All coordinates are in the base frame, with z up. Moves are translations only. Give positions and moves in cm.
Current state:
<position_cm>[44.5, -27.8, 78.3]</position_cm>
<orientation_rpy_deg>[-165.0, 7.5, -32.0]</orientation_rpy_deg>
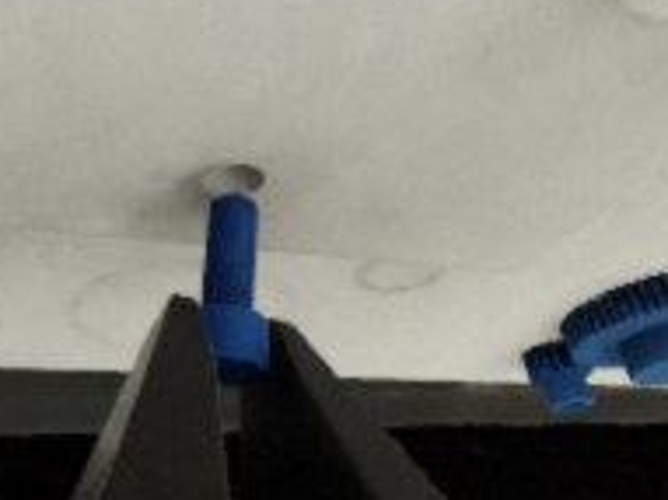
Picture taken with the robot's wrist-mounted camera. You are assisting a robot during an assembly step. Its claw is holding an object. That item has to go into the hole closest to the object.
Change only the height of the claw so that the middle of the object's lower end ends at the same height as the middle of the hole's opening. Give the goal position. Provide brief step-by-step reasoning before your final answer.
Now at [44.5, -27.8, 78.3]
Move by [0.0, 0.0, -0.4]
x: 44.5 + 0.0 = 44.5
y: -27.8 + 0.0 = -27.8
z: 78.3 - 0.4 = 77.9
Answer: [44.5, -27.8, 77.9]
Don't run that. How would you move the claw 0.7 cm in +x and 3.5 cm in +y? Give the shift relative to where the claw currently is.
[0.7, 3.5, 0.0]
